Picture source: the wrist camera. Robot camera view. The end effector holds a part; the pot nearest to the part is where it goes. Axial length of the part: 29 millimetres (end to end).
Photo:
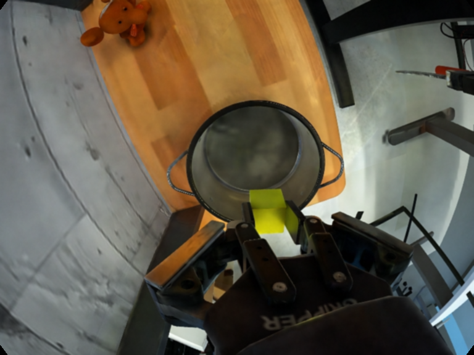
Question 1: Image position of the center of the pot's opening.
(257, 173)
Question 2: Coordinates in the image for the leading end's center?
(264, 201)
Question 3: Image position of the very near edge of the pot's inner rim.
(243, 107)
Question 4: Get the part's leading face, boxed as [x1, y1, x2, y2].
[249, 188, 280, 213]
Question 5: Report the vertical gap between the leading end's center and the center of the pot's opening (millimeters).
2.9
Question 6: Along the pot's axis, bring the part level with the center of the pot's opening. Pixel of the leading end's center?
(264, 200)
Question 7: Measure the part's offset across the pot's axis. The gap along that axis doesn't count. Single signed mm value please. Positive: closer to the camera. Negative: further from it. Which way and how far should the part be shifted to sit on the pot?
29.8
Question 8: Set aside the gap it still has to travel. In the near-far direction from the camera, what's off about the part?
It's too far from the camera.
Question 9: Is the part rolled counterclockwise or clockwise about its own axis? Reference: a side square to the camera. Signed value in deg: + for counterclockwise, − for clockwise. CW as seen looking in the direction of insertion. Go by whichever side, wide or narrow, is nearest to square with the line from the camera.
-10
